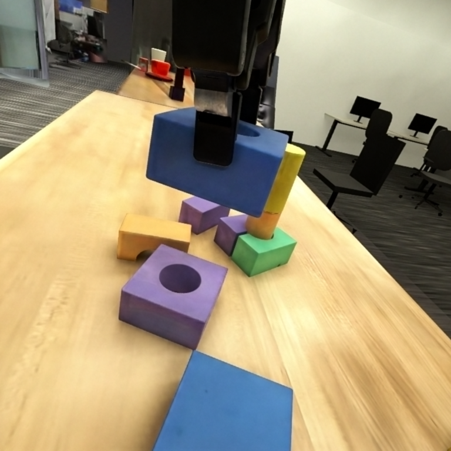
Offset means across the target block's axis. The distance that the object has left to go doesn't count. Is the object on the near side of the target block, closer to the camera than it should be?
Yes

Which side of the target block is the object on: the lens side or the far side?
the lens side

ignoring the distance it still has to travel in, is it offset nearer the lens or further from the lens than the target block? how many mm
nearer the lens, 8 mm

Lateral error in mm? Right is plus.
10 mm
